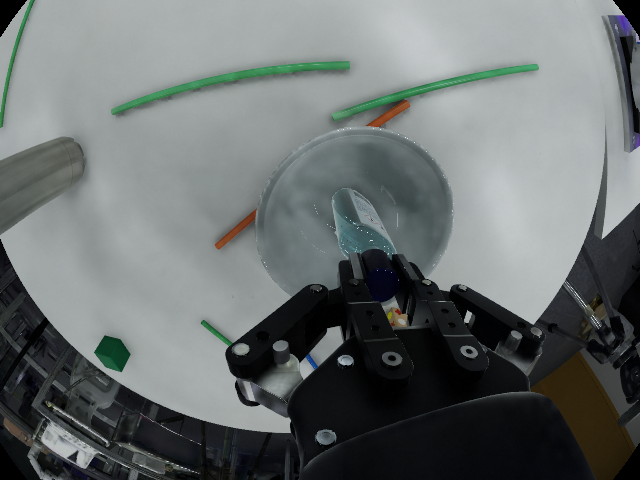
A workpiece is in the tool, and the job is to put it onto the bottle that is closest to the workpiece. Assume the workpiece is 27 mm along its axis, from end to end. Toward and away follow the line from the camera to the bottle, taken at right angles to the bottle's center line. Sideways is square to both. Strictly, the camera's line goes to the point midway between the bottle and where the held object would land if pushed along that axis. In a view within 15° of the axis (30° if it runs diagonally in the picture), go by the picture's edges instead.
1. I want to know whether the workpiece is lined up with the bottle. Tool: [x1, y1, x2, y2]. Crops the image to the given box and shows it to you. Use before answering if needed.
[300, 220, 400, 320]
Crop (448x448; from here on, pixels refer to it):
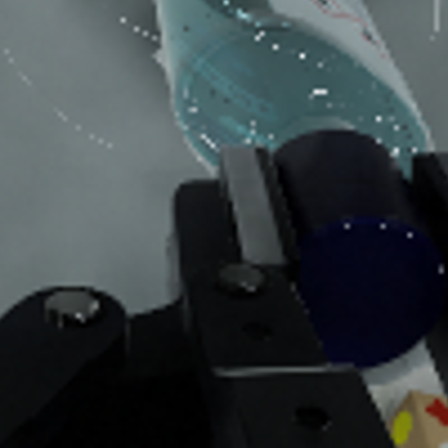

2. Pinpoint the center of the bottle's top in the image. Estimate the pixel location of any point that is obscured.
[316, 157]

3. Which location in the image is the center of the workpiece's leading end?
[326, 199]

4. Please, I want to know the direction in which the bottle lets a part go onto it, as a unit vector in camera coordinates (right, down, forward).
[-0.03, -0.48, 0.87]

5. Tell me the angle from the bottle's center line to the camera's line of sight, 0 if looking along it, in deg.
35

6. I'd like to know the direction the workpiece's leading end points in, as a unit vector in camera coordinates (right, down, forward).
[0.02, -0.42, 0.91]

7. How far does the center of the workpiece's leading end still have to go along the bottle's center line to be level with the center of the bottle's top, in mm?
11.0 mm

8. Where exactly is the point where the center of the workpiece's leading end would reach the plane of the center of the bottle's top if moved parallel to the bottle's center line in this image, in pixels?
[313, 159]
